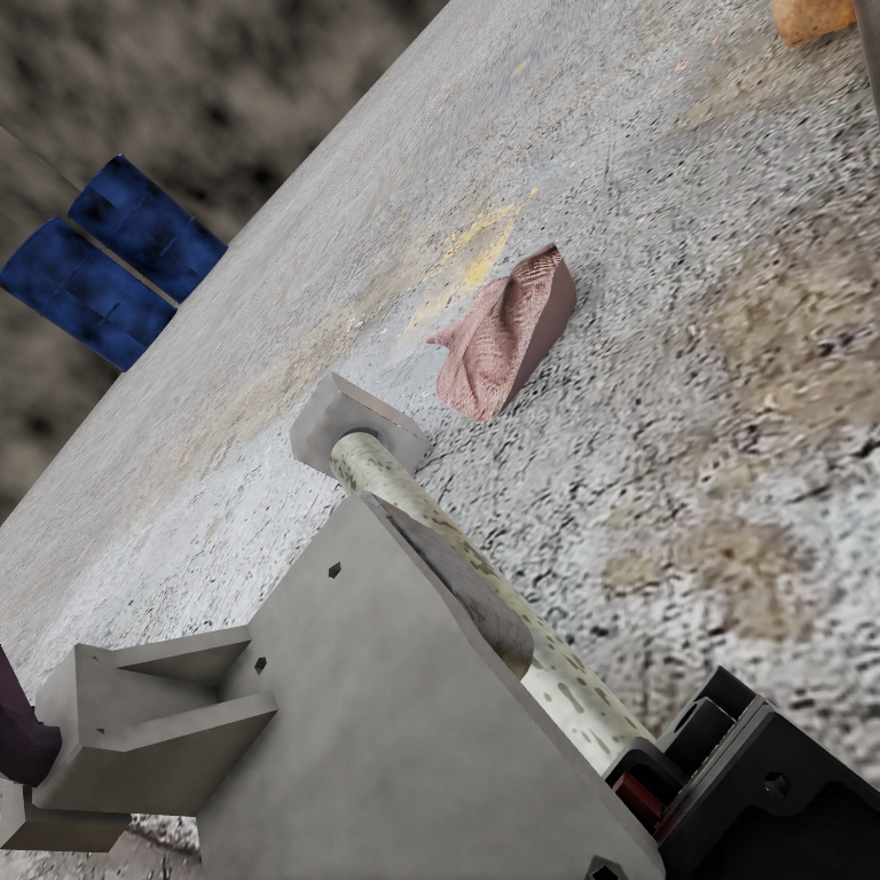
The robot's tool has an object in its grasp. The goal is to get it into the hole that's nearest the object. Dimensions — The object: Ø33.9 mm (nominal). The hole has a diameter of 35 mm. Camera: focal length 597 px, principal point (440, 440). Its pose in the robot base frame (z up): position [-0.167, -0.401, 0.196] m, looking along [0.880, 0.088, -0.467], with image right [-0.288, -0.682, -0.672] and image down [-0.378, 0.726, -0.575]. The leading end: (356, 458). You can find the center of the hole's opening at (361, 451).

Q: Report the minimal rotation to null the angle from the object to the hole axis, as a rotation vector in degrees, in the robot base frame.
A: [0, 3, -6]
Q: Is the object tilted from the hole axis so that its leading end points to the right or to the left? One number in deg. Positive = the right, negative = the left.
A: -7.0
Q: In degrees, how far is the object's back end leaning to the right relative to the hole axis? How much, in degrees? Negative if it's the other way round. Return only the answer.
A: 7.0
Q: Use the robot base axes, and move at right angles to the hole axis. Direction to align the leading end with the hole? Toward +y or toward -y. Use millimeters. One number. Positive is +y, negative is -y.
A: 0.4
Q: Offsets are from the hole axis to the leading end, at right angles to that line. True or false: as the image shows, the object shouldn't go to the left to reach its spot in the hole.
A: True
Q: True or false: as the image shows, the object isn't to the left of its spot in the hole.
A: False
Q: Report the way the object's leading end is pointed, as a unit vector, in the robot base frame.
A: [0.99, 0.11, 0.06]
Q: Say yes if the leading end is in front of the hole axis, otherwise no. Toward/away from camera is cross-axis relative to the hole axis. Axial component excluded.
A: Yes
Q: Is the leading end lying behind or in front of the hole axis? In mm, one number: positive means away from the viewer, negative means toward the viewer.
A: -9.1
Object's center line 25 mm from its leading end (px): (368, 473)
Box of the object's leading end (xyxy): [329, 432, 383, 483]
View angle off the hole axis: 25.5 degrees
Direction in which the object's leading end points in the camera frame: [-0.40, -0.33, 0.85]
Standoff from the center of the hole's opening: 25.4 mm
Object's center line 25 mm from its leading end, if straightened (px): (364, 475)
